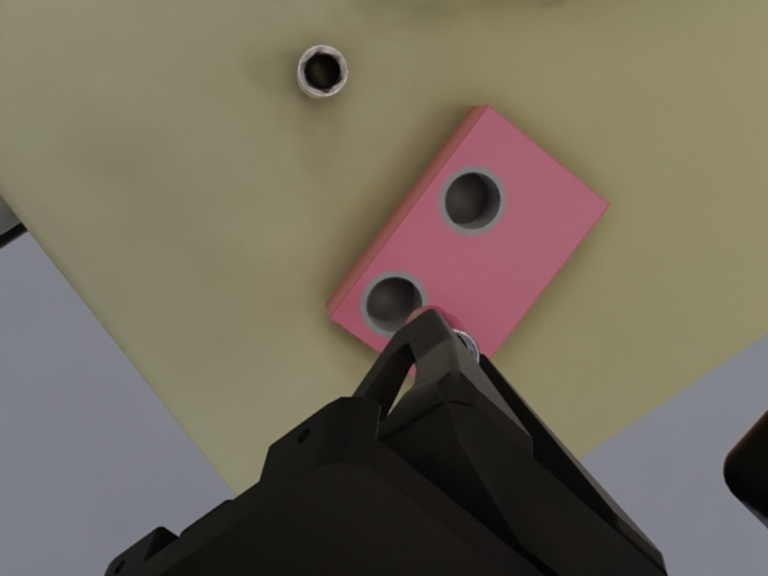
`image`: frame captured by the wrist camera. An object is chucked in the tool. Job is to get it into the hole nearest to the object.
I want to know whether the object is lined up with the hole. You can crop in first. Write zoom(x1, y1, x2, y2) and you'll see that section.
zoom(330, 280, 490, 440)
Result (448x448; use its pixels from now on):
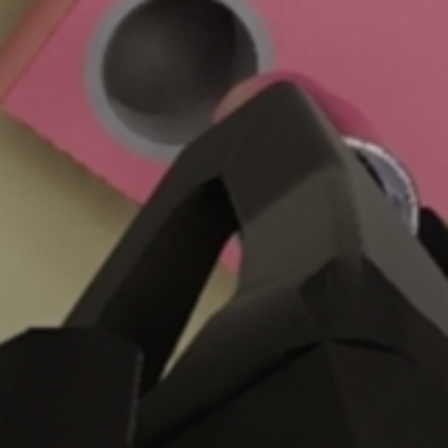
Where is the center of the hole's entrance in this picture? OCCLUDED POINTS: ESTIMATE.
[180, 69]
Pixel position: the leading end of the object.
[276, 135]
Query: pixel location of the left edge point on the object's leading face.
[208, 137]
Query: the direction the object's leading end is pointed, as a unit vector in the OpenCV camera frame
[-0.15, -0.29, 0.95]
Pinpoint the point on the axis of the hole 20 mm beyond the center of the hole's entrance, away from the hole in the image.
[207, 110]
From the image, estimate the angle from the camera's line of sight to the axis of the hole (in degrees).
15
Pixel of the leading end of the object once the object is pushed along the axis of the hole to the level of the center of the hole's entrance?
[235, 81]
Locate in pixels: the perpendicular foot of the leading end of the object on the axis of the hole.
[214, 121]
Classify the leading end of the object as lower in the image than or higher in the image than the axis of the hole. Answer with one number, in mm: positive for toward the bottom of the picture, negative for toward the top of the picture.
+1.7
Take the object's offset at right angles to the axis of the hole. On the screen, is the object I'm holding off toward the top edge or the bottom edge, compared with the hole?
bottom
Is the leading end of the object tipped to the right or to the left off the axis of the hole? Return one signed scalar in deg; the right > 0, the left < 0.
-1
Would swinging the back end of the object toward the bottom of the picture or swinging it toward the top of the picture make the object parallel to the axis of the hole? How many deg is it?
5° up
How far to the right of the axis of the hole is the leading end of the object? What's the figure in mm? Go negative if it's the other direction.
+6.5
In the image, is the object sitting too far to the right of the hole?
Yes
